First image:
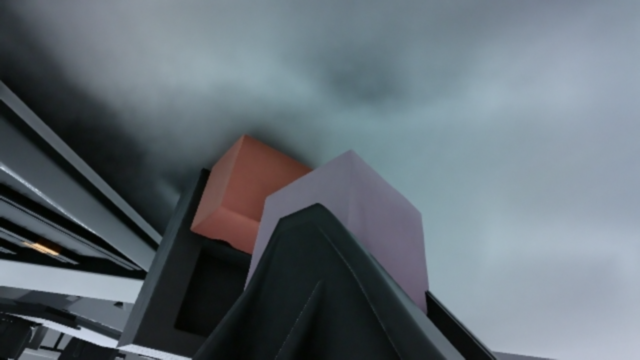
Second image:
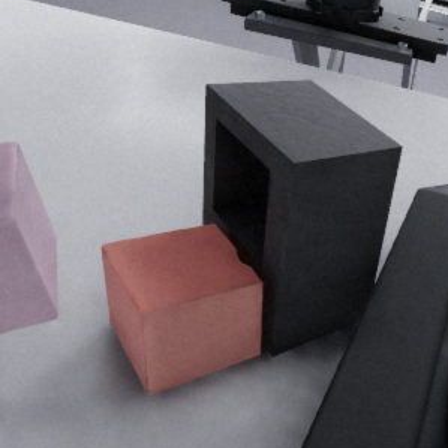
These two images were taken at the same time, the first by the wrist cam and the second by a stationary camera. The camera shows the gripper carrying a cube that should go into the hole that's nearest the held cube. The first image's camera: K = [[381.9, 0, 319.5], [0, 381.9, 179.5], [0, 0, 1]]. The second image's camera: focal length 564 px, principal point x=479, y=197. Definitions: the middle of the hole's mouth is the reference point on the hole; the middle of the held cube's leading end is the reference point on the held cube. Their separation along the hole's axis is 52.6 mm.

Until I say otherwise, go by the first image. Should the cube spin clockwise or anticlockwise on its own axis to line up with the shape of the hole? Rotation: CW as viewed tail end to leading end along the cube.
Anticlockwise

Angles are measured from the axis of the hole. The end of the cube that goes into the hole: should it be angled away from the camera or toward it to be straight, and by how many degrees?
Away from the camera, 15.9°

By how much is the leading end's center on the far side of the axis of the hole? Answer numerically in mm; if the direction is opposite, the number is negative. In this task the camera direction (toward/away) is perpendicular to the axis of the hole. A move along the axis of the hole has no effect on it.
0
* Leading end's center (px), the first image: x=297, y=269
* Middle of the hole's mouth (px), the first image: x=233, y=294
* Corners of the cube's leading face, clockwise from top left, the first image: x=264, y=196, x=338, y=247, x=331, y=344, x=239, y=300
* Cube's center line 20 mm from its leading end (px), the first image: x=348, y=249
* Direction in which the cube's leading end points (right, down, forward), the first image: [-0.73, 0.40, 0.55]
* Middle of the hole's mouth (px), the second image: x=238, y=191
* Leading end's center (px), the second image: x=39, y=228
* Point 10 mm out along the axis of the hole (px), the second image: x=207, y=197
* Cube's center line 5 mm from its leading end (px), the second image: x=15, y=233
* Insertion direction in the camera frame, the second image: [0.69, -0.18, 0.70]
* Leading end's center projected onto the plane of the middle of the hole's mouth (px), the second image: x=239, y=192
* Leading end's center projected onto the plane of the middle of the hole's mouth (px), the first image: x=232, y=294

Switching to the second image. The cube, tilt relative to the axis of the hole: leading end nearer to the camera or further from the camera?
Nearer

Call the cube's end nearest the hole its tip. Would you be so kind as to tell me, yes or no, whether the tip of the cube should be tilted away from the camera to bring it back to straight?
Yes

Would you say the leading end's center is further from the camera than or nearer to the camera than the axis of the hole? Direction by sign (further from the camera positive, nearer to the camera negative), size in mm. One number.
0

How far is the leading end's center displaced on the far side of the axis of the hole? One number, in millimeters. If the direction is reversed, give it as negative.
0
